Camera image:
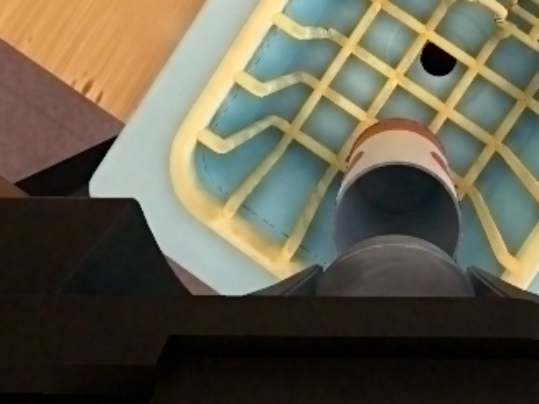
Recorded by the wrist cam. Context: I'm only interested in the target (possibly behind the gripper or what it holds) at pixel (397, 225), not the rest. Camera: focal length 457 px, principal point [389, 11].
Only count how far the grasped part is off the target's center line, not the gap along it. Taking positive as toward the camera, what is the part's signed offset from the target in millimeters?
-8.8 mm
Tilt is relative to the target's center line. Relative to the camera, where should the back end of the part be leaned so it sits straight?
Toward the camera
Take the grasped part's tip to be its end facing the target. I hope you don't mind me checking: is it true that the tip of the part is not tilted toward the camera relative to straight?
No
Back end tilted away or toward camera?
away
